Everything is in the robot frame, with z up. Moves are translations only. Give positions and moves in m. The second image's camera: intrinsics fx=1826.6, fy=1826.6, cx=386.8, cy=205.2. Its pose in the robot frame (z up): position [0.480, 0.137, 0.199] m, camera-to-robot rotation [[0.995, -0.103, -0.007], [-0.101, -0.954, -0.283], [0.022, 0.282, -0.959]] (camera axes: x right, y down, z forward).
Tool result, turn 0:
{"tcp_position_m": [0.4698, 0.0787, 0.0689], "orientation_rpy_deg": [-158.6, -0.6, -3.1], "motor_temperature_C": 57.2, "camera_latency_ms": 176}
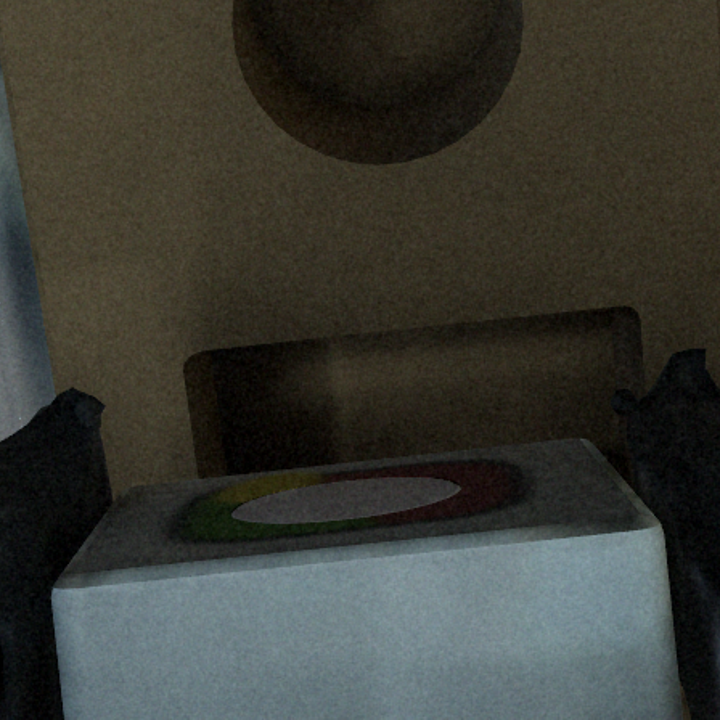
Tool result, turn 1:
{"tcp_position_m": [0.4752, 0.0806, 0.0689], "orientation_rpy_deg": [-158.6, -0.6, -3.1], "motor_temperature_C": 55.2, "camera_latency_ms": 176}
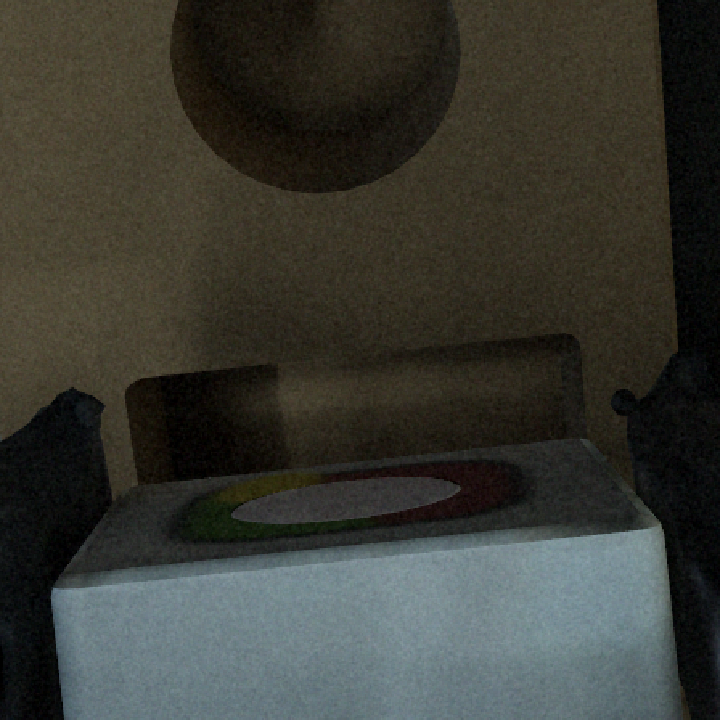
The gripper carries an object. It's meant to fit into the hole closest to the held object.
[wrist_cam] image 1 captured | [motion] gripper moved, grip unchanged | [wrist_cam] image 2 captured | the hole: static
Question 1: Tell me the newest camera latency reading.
176 ms

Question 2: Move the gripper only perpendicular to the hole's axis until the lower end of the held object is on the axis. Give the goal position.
[0.4751, 0.0805, 0.0689]

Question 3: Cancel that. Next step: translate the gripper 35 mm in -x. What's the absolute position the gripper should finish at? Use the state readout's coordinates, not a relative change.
[0.4402, 0.0806, 0.0689]
